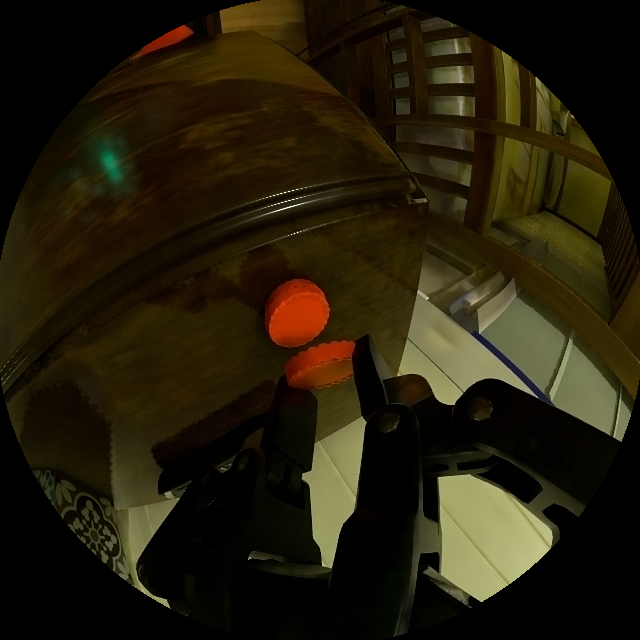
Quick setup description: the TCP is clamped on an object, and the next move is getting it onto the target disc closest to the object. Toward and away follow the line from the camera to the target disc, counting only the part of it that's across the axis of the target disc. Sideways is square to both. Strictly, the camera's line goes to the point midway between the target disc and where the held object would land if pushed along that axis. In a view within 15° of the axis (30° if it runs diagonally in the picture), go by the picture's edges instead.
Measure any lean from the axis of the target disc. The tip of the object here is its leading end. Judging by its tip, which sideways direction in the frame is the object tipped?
Right
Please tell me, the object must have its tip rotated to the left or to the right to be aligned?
To the left.
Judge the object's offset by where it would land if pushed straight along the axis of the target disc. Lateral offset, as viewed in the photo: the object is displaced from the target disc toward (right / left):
Left
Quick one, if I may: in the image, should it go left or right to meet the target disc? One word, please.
right
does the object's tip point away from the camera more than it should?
no
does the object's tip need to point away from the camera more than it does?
yes
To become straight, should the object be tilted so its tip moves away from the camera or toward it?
It should be tilted so its tip moves away from the camera.
